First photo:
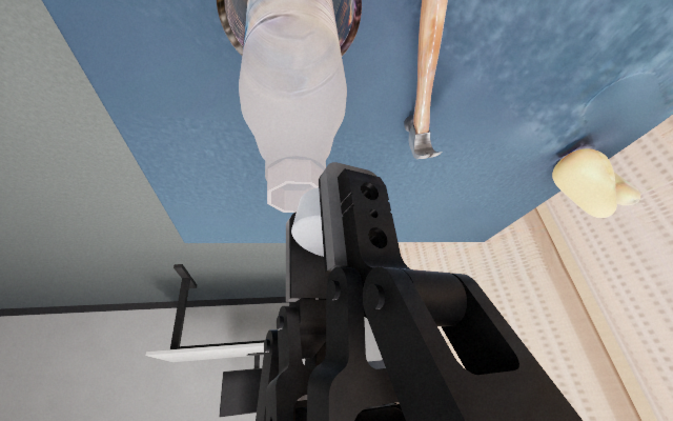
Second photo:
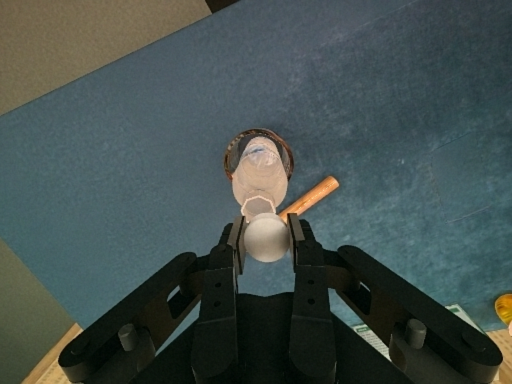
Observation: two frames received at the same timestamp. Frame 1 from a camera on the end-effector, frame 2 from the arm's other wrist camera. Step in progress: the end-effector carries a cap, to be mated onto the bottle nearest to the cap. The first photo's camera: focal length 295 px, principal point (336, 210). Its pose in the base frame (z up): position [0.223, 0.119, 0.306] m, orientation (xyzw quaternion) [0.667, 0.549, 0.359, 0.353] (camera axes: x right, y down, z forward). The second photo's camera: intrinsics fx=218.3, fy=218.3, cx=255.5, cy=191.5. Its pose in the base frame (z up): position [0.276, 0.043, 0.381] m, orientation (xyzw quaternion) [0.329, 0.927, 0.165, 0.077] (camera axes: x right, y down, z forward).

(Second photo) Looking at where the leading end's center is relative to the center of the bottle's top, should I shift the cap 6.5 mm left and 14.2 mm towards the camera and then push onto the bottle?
No. Tilt the cap's rear end 15 degrees away from the camera, pivoting on its leading end. Then make that move, and push it straight on.
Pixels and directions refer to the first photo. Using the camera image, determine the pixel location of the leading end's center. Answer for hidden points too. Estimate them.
(336, 211)
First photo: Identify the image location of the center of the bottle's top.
(296, 198)
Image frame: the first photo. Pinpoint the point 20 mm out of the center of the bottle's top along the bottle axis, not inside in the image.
(298, 243)
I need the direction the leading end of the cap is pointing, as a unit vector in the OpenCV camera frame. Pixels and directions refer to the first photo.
[0.14, -0.80, 0.58]
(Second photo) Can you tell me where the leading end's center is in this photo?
(267, 233)
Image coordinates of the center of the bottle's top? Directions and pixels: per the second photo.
(258, 211)
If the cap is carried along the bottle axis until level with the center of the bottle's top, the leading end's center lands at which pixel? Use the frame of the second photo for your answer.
(267, 229)
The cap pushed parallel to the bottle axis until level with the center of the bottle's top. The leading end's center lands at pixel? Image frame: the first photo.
(334, 197)
